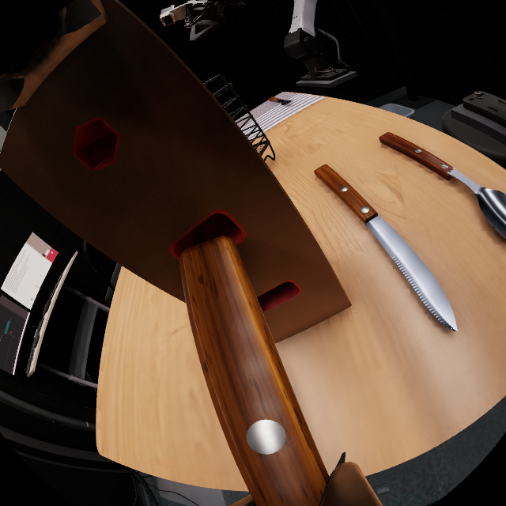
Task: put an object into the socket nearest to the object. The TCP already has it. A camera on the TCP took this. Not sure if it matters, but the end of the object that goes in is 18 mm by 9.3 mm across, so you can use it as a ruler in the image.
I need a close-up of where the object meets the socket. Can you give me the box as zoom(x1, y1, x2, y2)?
zoom(20, 170, 330, 480)
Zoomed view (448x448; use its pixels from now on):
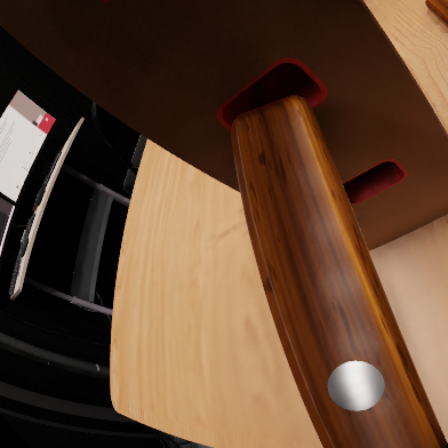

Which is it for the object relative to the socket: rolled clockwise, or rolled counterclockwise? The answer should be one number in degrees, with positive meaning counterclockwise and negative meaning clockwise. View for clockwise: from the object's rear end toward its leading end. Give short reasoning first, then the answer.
Across its leading end, its midline runs from [237, 123] to [301, 99]
Matched to the socket, that would run from [245, 130] to [295, 90]
So it's rolled about 24° clockwise
Answer: -24

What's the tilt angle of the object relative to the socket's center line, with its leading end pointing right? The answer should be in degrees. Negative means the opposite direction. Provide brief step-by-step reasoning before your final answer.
Leading end at [269, 111]
50 mm back along its center line: [345, 348]
If it were straight, that would be at [292, 359]
The difference has a component of 55.5 px right
At about 7.25 px/mm, that's 55.5 / 7.25 = 7.7 mm
Its rear end leans asin(7.7 / 50) = 9° that way, so its leading end points left
Answer: -9

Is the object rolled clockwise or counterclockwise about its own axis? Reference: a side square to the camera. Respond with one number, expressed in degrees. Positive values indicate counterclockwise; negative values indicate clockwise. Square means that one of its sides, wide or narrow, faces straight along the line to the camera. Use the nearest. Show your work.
Across its leading end, its midline runs from [237, 123] to [301, 99]
Square to the camera, that would run from [236, 120] to [302, 102]
So it's rolled about 7° counterclockwise
Answer: 7

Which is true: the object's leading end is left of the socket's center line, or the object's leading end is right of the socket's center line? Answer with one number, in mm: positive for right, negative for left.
-0.4

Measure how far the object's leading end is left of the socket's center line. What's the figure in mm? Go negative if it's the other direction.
0.4

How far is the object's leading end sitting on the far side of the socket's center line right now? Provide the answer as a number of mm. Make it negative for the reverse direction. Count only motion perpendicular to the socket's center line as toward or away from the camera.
-0.1

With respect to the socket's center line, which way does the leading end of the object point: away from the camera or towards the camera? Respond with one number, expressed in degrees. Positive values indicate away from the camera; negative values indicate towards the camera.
-1

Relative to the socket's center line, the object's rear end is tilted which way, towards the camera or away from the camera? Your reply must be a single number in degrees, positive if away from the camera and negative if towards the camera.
1

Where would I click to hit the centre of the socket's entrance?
[271, 105]

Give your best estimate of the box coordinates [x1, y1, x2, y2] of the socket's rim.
[214, 56, 329, 144]

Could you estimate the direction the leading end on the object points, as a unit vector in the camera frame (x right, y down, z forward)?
[-0.33, -0.68, 0.65]

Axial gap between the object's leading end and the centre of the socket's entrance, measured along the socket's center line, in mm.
2.1 mm

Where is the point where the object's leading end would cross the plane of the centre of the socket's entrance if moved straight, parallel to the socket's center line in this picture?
[269, 105]

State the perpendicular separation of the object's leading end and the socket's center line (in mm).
0.4 mm
